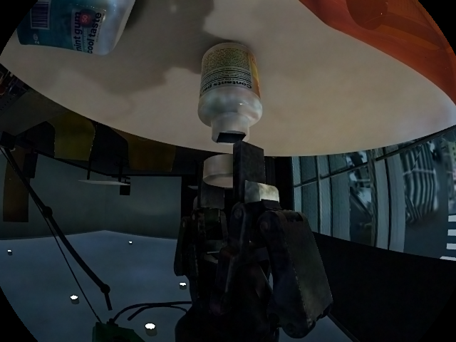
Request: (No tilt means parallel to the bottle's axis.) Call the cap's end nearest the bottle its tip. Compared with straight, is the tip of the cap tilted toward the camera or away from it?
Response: The tip is tilted 6° away from the camera.
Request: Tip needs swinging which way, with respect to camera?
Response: Toward the camera.
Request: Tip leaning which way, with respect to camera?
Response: Away from the camera.
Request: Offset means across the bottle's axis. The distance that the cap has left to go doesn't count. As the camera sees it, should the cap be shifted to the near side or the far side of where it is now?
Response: the far side
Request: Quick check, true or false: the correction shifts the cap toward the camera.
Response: False
